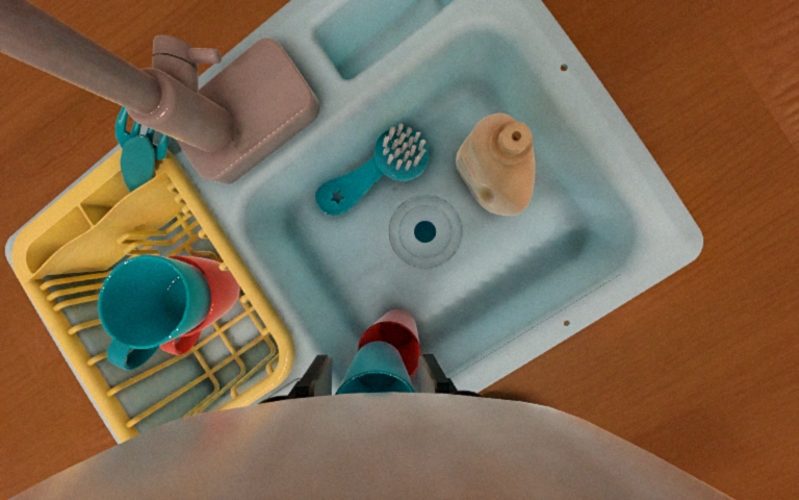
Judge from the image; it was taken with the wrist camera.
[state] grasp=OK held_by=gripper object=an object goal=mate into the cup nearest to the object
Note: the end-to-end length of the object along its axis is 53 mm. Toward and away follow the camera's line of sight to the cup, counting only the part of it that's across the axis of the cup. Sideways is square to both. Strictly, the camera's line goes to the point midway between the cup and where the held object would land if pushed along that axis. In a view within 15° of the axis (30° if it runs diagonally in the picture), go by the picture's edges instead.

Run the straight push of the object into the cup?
Not yet. Swing the object's rear end 8 deg to the left and 3 deg further from the camera, pivoting on its leading end. Shift the object 3.6 mm to the right and 8.0 mm nearer to the camera. Then slide it straight in.
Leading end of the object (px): (378, 364)
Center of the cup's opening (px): (388, 353)
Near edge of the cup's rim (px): (399, 325)
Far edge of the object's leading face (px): (369, 387)
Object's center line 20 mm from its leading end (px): (377, 380)
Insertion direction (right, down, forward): [0.10, -0.04, 0.99]
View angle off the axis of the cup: 23 deg
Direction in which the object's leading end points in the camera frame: [-0.05, -0.04, 1.00]
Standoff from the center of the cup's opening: 4.6 mm
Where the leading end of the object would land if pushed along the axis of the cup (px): (379, 361)
